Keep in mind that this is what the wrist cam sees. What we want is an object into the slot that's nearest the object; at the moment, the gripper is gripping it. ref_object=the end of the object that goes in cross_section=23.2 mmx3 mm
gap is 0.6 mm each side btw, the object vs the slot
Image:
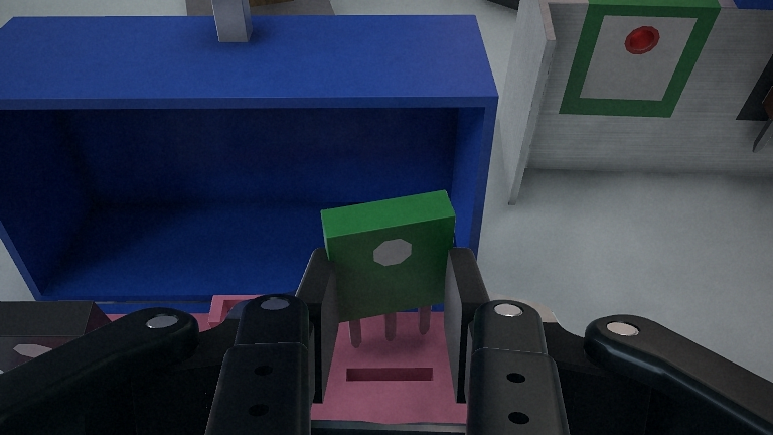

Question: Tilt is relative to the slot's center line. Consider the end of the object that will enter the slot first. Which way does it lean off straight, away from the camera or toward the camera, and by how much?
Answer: Toward the camera, 3°

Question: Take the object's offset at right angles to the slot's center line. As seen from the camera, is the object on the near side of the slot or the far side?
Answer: far

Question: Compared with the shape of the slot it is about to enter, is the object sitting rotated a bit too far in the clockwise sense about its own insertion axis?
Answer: No

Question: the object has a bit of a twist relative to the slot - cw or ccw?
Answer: ccw

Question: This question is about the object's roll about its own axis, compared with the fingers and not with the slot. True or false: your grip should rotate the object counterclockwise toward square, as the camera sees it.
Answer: False

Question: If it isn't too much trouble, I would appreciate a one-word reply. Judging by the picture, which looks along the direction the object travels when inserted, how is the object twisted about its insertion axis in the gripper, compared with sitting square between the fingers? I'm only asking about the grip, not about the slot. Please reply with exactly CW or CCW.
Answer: CCW

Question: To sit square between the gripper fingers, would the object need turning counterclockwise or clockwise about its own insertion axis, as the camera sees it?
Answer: Clockwise
